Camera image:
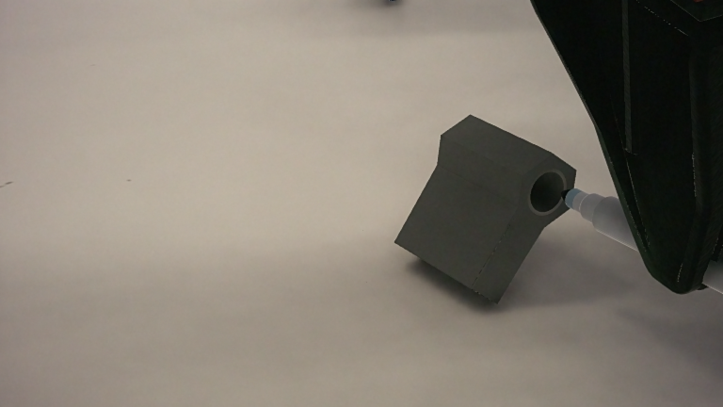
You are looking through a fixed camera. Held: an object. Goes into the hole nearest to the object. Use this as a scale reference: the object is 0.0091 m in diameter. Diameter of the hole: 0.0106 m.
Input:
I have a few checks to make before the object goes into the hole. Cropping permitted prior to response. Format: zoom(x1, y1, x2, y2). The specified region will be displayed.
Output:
zoom(500, 100, 680, 280)
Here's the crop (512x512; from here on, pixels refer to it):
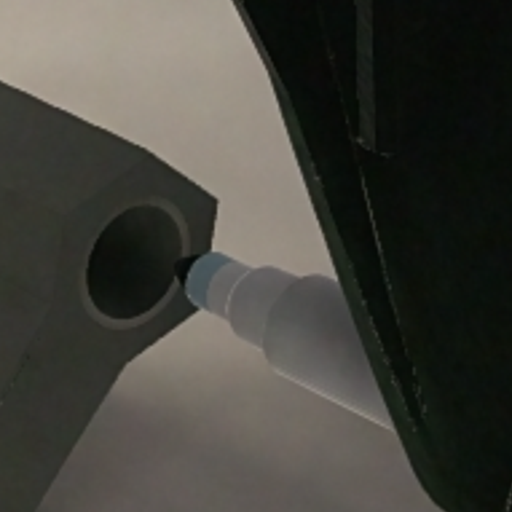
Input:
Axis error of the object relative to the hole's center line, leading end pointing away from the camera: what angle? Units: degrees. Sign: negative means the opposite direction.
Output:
0
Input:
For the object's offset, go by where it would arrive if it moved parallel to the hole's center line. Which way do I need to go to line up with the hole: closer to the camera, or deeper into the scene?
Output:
Deeper into the scene.
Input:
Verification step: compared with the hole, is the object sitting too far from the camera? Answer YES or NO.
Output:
NO
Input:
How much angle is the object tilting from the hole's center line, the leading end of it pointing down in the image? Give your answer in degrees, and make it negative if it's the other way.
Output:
0
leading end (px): (179, 265)
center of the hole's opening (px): (134, 262)
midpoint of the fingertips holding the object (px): (474, 405)
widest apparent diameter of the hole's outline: 121 px
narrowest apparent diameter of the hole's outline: 87 px
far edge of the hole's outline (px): (173, 281)
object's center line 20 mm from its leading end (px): (333, 339)
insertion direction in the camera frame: [-0.54, -0.32, 0.78]
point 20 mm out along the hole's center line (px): (282, 336)
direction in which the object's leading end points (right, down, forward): [-0.55, -0.32, 0.78]
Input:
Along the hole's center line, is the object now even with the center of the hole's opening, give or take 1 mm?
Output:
no
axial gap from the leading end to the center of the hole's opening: 7 mm
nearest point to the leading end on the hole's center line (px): (186, 288)
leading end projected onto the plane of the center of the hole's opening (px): (127, 239)
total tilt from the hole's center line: 0°
